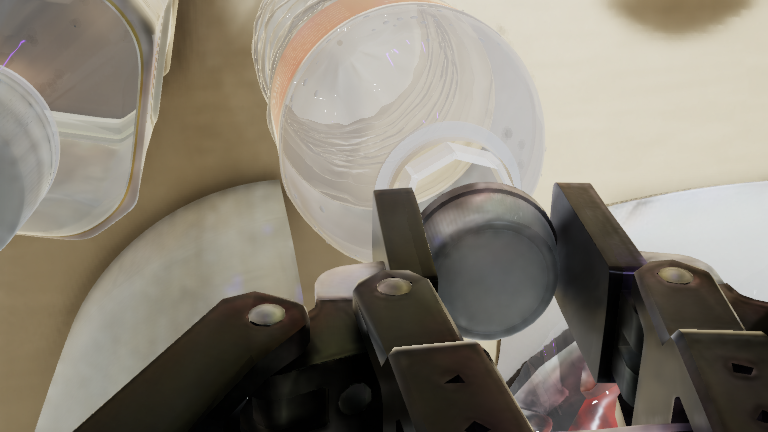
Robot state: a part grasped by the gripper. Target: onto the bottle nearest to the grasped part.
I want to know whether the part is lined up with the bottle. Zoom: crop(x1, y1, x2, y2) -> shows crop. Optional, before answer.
crop(380, 30, 710, 360)
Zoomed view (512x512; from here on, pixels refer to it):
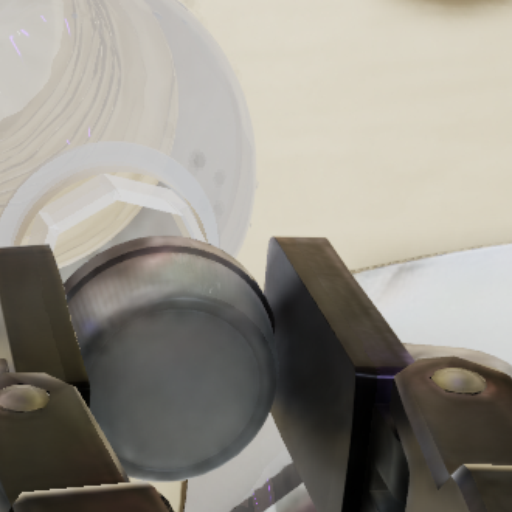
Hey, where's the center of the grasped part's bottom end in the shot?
[155, 346]
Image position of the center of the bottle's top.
[124, 283]
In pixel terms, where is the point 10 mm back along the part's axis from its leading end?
[171, 385]
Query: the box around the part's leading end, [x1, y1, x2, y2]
[38, 235, 271, 450]
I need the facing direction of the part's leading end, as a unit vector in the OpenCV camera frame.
[-0.08, -0.42, 0.91]
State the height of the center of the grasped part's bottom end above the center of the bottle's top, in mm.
4.3
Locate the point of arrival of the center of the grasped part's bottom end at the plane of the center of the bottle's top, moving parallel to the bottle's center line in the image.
[146, 333]
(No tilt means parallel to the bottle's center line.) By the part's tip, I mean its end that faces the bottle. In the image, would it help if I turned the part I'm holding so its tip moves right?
No
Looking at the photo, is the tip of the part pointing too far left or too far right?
It's pointing too far right.
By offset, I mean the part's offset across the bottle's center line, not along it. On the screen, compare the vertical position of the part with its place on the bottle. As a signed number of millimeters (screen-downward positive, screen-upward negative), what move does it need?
-7.1 mm
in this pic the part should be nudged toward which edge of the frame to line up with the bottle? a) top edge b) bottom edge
a
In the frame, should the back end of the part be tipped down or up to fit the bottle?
up
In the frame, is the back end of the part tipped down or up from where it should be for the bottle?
down
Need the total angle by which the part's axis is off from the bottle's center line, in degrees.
7
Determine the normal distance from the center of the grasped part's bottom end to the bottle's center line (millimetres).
7.8
